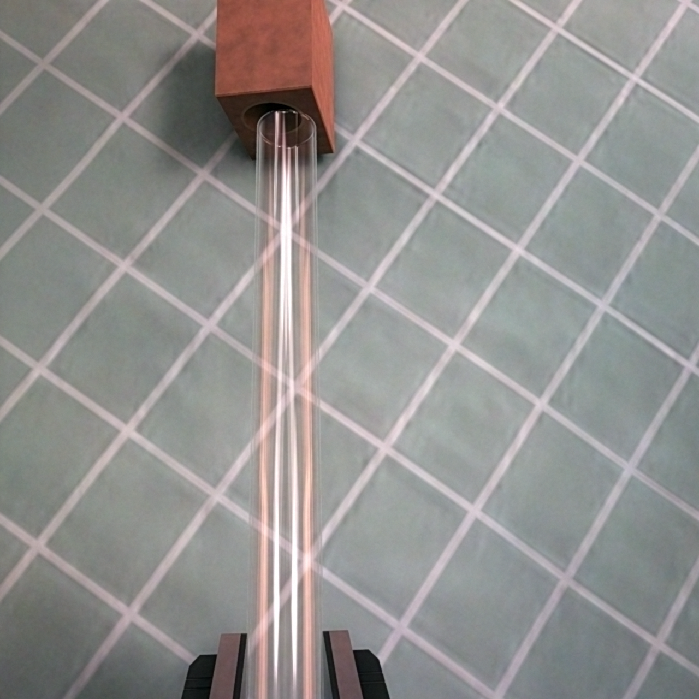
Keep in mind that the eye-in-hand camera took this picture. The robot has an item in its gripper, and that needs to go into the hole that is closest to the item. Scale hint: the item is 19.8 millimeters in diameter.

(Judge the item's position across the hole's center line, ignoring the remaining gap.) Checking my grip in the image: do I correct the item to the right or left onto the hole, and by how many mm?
Left, 5 mm

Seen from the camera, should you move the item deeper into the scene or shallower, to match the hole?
Deeper

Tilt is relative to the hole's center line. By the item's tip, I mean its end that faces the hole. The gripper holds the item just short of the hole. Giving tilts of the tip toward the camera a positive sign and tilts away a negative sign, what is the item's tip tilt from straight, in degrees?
-8°

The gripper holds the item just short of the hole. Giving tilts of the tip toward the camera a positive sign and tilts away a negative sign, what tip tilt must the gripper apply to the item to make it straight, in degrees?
+8°
